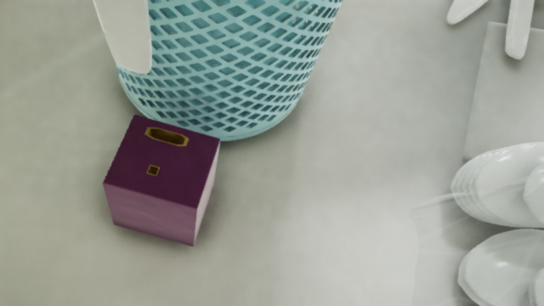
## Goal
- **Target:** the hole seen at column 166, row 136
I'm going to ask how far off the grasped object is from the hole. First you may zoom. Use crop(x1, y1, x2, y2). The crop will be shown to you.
crop(20, 0, 220, 200)
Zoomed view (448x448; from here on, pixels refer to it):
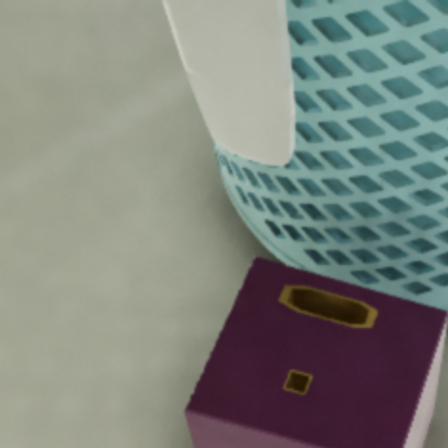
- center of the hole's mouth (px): (328, 306)
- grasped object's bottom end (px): (256, 154)
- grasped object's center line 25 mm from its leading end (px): (226, 29)
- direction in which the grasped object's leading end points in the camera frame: [-0.14, 0.33, 0.93]
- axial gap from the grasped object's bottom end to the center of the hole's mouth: 32.7 mm
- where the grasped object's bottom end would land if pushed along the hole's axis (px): (271, 299)
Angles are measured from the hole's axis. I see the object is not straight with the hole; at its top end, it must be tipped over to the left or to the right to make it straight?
It must be tipped to the right.
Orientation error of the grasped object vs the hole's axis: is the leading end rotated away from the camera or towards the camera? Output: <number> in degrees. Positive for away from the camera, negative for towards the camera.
10
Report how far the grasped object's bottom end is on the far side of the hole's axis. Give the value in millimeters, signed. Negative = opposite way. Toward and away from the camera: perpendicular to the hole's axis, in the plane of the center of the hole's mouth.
1.5
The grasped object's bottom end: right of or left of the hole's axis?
left
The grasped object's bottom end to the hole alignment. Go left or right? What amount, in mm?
right, 7.9 mm
